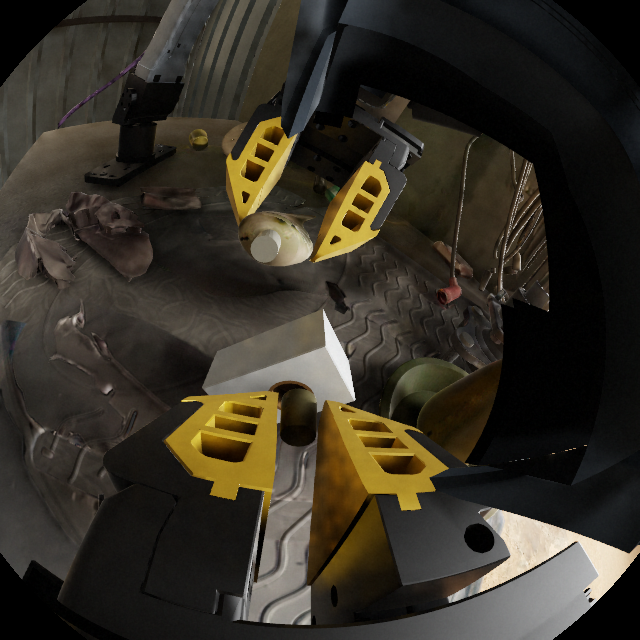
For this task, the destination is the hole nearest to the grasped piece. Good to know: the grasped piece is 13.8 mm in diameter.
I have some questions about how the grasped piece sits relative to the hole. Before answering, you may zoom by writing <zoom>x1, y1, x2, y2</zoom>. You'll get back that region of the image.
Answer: <zoom>240, 330, 350, 440</zoom>
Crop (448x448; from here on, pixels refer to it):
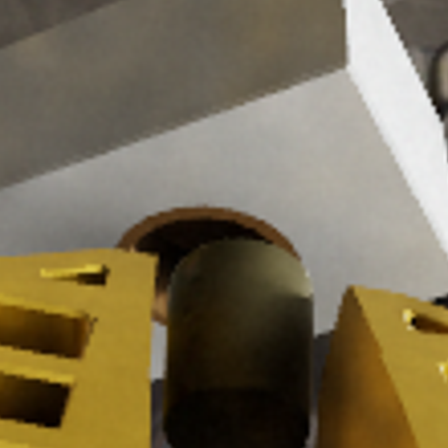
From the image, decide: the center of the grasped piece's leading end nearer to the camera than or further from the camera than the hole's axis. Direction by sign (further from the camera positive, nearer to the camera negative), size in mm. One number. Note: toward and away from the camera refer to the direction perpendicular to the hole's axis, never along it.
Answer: -4
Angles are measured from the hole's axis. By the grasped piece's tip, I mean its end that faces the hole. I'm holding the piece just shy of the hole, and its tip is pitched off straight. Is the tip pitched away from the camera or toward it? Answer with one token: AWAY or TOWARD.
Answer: AWAY
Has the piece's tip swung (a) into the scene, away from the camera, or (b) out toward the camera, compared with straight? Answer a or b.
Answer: a
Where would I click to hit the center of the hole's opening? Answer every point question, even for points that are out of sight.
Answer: [206, 274]
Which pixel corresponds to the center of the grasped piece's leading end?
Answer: [241, 290]
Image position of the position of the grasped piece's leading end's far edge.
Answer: [238, 341]
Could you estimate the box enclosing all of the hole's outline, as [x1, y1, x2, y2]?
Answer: [127, 217, 287, 325]
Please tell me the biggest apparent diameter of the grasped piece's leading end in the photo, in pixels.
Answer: 145 px
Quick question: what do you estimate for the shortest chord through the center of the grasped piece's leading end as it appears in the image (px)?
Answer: 104 px
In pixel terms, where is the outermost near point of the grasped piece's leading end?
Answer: [244, 235]
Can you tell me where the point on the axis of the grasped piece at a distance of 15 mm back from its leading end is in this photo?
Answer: [237, 407]
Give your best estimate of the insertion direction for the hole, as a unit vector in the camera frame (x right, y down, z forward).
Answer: [-0.03, -0.52, 0.85]
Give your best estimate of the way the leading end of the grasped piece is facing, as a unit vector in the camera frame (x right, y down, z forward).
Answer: [-0.04, -0.44, 0.90]
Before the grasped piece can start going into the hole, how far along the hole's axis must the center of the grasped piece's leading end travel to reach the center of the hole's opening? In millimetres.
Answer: 5 mm
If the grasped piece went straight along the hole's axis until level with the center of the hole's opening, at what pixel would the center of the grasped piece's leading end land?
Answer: [242, 250]
